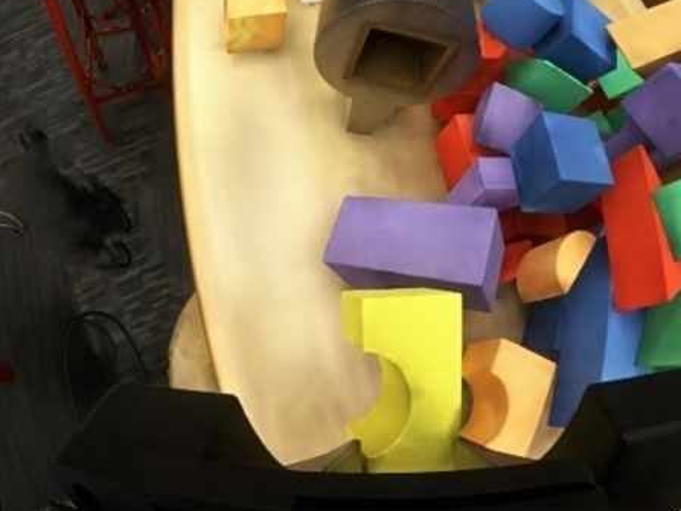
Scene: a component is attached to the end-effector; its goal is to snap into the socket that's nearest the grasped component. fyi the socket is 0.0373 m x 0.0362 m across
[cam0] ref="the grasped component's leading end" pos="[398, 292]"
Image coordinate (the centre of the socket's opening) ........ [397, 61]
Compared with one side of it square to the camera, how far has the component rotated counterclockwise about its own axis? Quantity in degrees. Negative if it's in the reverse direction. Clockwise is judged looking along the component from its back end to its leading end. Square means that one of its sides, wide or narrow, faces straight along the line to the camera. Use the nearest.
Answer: -18.8

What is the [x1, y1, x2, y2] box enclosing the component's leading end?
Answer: [341, 287, 463, 297]

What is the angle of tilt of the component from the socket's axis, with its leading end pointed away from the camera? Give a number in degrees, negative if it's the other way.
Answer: -13.9

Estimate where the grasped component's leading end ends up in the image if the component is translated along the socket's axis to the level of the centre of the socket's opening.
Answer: [396, 60]

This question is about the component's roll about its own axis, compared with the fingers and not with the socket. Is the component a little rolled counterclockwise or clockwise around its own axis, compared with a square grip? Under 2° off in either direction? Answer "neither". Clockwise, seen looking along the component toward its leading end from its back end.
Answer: Clockwise

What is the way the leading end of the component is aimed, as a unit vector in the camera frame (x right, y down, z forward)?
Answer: [-0.02, -1.00, 0.08]

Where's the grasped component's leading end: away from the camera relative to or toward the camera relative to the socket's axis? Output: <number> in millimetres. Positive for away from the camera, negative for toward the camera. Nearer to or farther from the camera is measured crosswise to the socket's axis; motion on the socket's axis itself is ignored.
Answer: -0.4

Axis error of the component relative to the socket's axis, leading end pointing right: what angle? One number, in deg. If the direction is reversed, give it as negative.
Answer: -0.8
